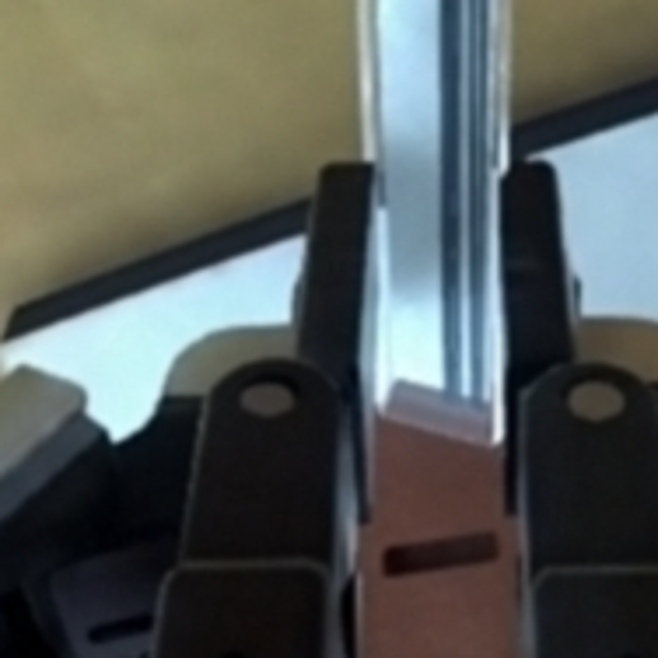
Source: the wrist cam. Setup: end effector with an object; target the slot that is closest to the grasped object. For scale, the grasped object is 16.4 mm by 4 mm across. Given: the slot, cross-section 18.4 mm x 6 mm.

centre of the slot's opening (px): (440, 554)
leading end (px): (440, 424)
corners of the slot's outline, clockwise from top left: (382, 547), (497, 529), (499, 560), (382, 578)
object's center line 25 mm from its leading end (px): (436, 270)
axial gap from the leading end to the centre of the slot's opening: 33 mm
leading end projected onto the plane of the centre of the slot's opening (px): (490, 569)
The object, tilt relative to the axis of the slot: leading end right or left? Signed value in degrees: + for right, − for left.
-12
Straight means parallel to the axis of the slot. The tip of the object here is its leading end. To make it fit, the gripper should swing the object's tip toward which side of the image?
Right
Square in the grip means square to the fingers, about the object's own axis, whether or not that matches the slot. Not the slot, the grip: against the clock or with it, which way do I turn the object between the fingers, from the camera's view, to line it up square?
against
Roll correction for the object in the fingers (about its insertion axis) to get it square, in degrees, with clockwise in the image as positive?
-23°
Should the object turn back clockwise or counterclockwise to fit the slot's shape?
counterclockwise
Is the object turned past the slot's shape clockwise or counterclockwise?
clockwise
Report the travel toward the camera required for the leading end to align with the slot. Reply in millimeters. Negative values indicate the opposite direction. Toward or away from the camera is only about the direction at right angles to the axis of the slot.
-6
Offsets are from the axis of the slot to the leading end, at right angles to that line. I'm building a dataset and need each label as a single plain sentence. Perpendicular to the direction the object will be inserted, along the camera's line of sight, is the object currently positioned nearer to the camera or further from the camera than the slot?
It is positioned nearer to the camera.
